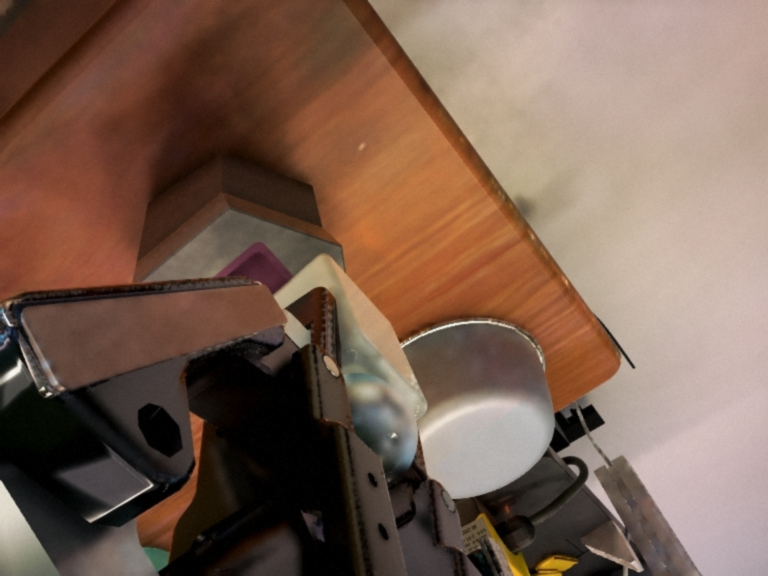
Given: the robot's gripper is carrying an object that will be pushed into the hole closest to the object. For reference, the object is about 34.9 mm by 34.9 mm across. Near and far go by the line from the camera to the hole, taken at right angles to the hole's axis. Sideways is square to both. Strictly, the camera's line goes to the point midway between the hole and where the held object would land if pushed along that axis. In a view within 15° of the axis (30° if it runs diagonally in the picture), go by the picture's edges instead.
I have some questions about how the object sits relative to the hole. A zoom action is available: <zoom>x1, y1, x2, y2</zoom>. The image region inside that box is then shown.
<zoom>30, 126, 480, 576</zoom>
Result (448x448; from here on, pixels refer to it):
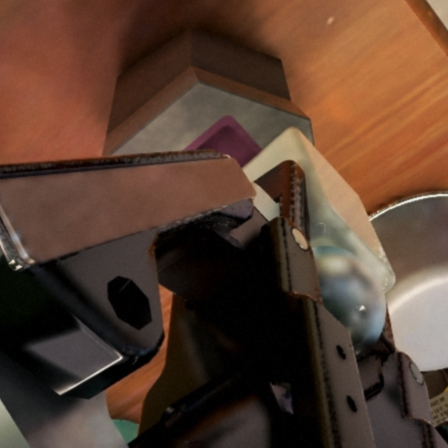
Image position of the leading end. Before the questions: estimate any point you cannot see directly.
(287, 197)
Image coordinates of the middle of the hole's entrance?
(221, 194)
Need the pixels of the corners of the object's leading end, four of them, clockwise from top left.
(208, 196), (292, 122), (361, 198), (282, 266)
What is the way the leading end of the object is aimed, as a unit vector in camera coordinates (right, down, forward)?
[-0.23, -0.30, 0.93]
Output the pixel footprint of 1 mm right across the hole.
2.9
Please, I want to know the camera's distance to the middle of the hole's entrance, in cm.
21.9 cm
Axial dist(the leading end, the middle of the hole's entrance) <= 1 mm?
no
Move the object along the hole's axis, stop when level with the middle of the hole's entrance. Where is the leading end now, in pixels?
(271, 172)
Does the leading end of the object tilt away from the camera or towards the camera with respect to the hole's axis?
away
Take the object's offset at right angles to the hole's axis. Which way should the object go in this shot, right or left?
It should go left.
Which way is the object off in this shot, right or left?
It's off to the right.
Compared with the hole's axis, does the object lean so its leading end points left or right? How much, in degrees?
right, 4.8°
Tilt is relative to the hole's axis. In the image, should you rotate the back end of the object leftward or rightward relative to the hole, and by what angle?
Rightward, 4.8°
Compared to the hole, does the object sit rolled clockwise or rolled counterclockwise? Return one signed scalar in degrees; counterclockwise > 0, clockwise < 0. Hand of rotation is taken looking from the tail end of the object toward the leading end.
2.2
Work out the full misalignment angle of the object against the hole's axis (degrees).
5.2°
